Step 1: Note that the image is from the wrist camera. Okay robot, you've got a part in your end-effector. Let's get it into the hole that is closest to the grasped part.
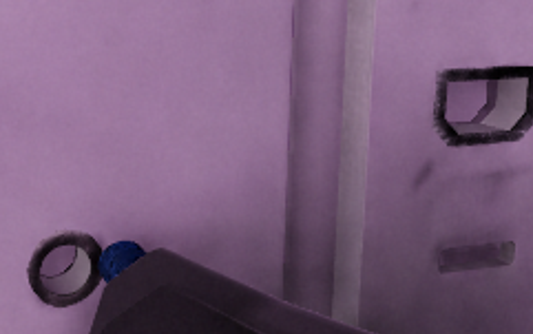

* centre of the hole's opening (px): [66, 270]
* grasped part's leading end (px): [121, 261]
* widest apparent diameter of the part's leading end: 49 px
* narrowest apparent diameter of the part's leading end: 43 px
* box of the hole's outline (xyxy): [40, 245, 91, 296]
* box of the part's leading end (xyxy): [98, 238, 144, 285]
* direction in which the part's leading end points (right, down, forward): [-0.29, -0.23, 0.93]
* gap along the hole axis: 2 mm
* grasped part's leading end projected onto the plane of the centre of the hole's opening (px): [118, 259]

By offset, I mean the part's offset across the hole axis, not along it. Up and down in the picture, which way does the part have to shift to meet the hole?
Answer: Down

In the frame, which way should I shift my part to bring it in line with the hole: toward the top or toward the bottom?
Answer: bottom
